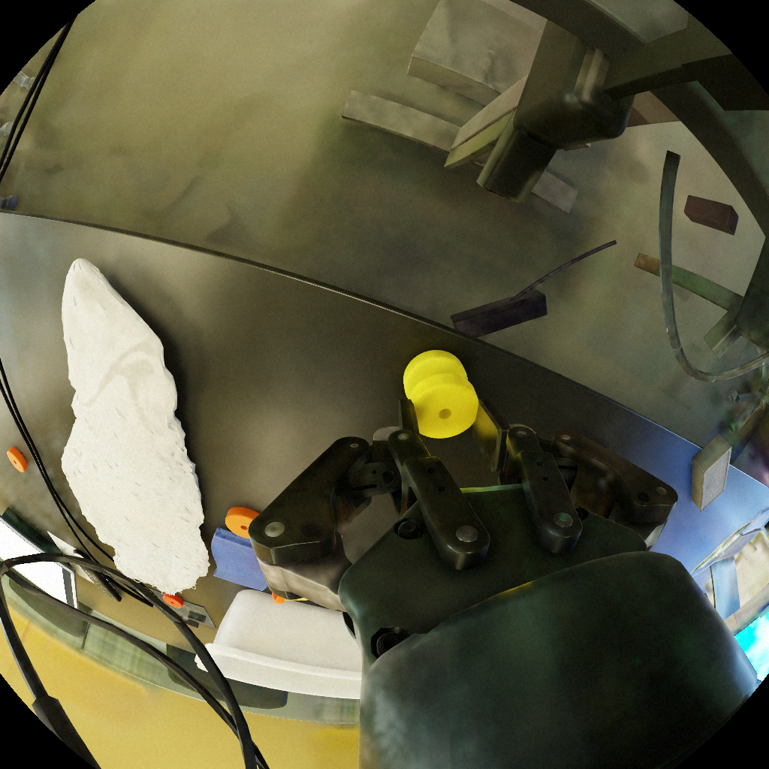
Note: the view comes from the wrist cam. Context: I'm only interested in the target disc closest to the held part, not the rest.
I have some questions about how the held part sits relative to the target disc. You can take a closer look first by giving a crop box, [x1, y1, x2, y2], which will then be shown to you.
[370, 330, 490, 450]
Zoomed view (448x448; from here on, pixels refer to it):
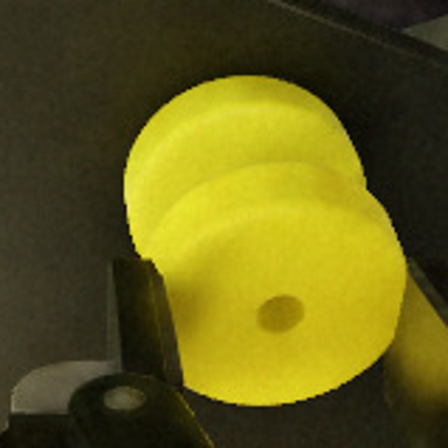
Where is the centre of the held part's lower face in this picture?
[268, 263]
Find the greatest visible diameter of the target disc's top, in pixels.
239 px
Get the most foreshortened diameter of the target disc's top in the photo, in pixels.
200 px
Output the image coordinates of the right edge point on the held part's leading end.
[391, 227]
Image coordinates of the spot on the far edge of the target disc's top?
[279, 304]
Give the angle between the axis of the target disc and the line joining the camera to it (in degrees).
33 degrees
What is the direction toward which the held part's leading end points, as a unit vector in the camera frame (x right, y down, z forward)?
[-0.03, -0.59, 0.80]
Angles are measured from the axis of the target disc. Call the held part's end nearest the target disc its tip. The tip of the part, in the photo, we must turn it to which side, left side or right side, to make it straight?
left
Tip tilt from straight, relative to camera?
5° toward the camera.
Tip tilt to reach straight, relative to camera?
5° away from the camera.
